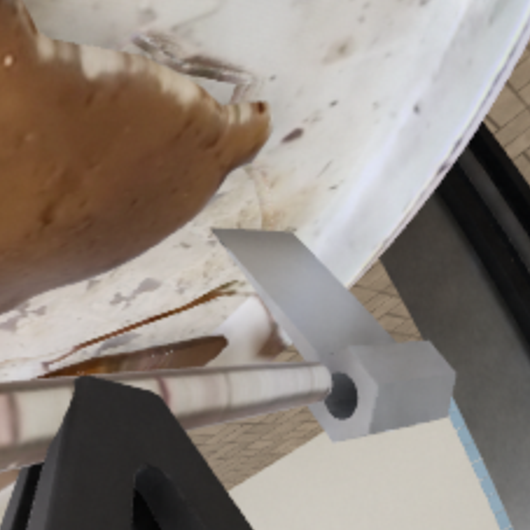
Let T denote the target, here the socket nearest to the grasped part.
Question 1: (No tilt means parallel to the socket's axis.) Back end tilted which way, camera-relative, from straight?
Toward the camera.

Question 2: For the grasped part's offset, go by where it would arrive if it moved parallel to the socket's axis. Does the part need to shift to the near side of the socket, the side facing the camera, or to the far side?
near

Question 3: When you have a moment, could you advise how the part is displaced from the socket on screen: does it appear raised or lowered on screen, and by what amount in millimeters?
Raised, 3.6 mm
